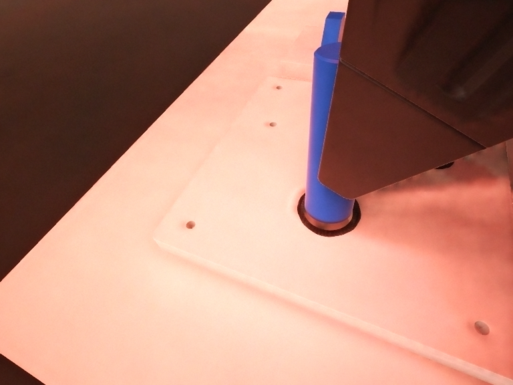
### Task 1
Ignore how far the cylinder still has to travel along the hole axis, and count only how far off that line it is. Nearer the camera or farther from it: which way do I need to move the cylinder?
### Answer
Farther from it.

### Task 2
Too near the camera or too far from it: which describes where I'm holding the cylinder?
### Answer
Too near the camera.

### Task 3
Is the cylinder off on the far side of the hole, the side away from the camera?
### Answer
No

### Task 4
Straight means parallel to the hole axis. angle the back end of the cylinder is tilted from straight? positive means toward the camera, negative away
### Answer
-10°
